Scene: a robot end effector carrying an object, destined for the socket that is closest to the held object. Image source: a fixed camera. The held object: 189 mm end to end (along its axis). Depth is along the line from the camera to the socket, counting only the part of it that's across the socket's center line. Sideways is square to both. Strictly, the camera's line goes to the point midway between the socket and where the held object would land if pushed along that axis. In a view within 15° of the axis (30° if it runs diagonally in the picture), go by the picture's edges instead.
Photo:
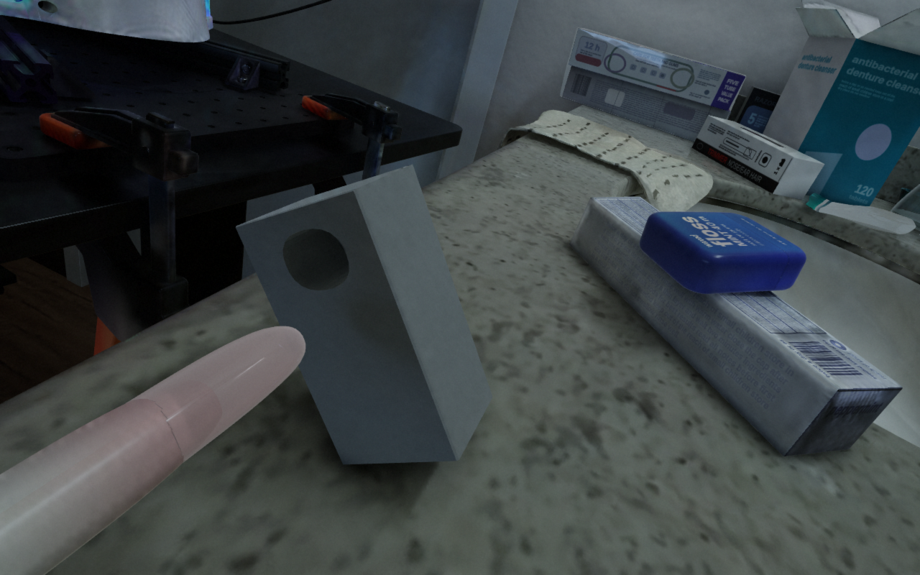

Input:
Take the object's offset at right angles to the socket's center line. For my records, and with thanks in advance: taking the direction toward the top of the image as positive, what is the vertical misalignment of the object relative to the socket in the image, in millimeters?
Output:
-9.3 mm
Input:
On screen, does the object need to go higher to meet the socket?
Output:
Yes
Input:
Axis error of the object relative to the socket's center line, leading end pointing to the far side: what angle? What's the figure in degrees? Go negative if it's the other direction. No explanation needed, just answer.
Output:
1
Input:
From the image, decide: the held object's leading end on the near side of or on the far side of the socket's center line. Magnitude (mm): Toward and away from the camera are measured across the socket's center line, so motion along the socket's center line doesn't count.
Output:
near side, 1.5 mm
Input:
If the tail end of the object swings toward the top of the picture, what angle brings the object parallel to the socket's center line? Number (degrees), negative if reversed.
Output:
-2
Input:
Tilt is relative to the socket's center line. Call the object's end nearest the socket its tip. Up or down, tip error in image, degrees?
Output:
Down 2°
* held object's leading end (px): (290, 339)
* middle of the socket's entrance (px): (315, 260)
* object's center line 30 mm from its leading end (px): (132, 446)
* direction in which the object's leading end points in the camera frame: [0.35, -0.34, 0.87]
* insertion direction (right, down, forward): [0.35, -0.38, 0.86]
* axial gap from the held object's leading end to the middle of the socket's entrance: 18.2 mm
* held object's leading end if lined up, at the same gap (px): (251, 297)
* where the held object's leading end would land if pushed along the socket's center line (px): (347, 296)
